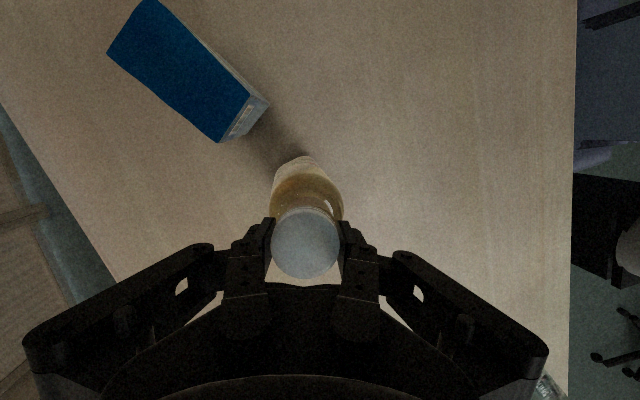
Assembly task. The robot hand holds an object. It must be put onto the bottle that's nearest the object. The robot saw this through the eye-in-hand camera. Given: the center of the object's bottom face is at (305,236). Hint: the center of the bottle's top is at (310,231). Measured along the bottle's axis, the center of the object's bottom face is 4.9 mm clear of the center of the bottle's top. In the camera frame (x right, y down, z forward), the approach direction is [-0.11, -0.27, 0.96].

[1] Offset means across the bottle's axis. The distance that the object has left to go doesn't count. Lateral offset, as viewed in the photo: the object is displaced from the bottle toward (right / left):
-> Left
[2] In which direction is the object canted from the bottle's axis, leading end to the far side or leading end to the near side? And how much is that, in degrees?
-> far side, 7°
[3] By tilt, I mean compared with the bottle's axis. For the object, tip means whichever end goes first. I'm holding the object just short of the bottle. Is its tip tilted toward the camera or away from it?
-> Away from the camera.
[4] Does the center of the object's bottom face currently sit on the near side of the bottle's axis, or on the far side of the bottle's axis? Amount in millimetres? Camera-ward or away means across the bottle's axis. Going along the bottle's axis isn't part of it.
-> far side, 1 mm
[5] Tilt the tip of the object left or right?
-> Left
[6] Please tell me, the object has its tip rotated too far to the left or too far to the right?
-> Too far to the right.
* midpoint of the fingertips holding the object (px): (305,236)
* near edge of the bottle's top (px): (306,206)
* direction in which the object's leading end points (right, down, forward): [-0.05, -0.16, 0.99]
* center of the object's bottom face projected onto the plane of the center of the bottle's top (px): (305,233)
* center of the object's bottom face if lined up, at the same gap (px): (311,234)
